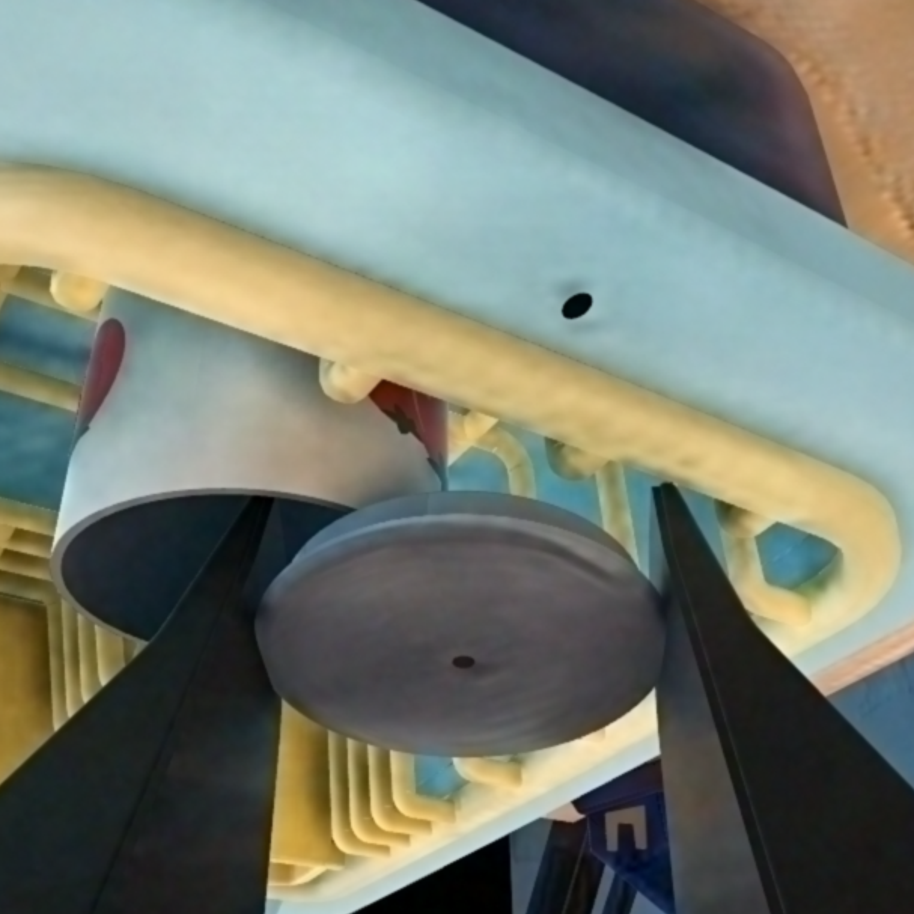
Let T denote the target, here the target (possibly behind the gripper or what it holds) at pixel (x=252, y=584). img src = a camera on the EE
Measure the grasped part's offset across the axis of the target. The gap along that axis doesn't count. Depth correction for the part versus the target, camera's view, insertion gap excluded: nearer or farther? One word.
farther
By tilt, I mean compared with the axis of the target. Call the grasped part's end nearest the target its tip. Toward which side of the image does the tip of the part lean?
Right
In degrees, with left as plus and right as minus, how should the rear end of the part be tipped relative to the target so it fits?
-3°
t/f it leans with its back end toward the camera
true
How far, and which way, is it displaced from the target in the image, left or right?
24.5 mm right
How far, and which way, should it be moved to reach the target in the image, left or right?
24.5 mm left
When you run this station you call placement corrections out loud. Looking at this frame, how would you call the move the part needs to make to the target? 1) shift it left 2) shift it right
1
